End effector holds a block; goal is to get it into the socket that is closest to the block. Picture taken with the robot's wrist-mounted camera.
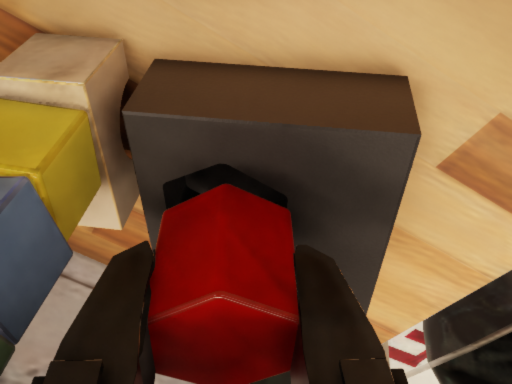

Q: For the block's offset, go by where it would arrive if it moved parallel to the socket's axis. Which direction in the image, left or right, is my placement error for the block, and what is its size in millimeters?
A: Right, 2.2 mm

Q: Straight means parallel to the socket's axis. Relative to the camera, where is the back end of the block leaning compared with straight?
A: Toward the camera

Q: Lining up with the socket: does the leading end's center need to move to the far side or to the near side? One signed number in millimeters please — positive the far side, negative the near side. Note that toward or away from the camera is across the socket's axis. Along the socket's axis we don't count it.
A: 1.2

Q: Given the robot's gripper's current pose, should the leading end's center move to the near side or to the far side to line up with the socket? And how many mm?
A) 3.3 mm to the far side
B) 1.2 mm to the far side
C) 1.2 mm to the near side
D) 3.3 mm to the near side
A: B
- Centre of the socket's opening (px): (225, 215)
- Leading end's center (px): (227, 235)
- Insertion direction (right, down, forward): [0.13, -0.67, 0.73]
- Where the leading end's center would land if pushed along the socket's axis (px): (232, 214)
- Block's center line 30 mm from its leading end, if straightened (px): (208, 319)
